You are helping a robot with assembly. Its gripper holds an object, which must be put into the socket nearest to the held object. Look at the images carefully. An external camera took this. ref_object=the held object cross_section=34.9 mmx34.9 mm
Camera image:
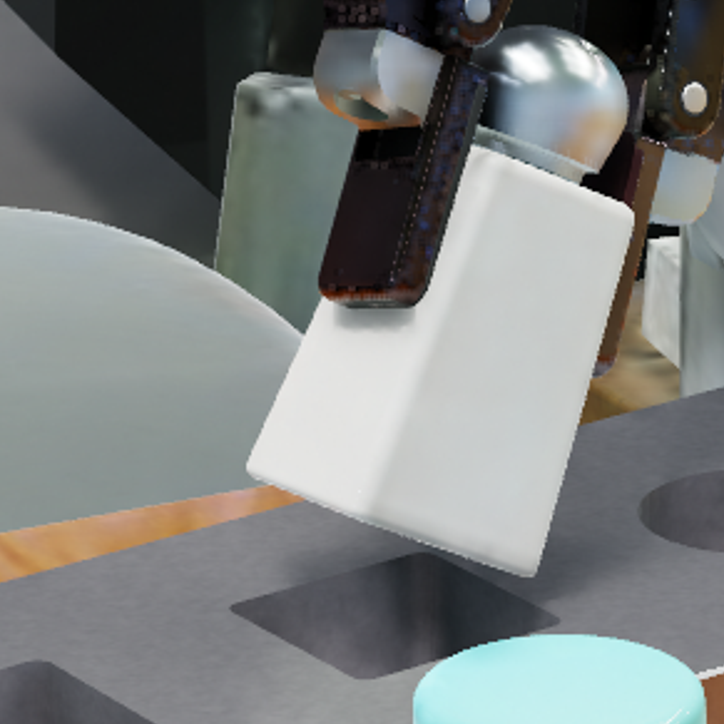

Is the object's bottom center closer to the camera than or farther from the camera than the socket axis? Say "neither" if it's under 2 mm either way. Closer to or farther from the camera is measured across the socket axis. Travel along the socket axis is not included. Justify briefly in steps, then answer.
Bottom at [387, 526], socket at [394, 614]
Gap along the axis ≈ 10.9 mm
Pushed straight in, it lands at [389, 593]
Its miss has a component of 20.6 px farther from the camera
Scale that way ≈ 2.52 px/mm
Offset = 20.6 / 2.52 = 8.2 mm
Final answer: Farther
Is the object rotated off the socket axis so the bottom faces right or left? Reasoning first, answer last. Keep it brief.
Bottom at [387, 526]
50 mm back along its center line: [502, 214]
If it were straight, that would be at [378, 210]
The difference has a component of 124.8 px right
At about 6.73 px/mm, that's 124.8 / 6.73 = 18.5 mm
Its tail end leans asin(18.5 / 50) = 22° that way, so its bottom points left
Final answer: Left
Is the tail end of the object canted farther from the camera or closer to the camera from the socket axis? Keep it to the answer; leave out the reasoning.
Farther
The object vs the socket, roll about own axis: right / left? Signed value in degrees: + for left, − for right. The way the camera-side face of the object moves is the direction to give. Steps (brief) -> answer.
Across its bottom, its midline runs from [295, 494] to [477, 558]
Matched to the socket, that would run from [300, 496] to [472, 556]
So it's rolled about 4° left
Final answer: 4
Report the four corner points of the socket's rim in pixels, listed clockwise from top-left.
[222, 606], [425, 549], [568, 622], [361, 682]
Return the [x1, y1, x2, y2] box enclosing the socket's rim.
[222, 549, 568, 682]
